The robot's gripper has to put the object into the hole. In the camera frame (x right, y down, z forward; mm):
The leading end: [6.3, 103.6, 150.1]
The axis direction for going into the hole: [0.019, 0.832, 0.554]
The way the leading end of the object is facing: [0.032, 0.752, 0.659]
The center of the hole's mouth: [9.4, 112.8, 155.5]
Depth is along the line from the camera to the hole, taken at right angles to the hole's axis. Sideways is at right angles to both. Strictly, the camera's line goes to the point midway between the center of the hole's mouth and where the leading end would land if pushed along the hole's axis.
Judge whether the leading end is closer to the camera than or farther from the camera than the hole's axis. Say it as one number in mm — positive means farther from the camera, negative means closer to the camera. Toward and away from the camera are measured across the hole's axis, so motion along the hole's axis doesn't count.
+0.5

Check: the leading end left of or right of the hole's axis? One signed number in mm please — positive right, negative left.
-3.0

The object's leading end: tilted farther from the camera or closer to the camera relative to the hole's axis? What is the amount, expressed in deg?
Farther, 8°
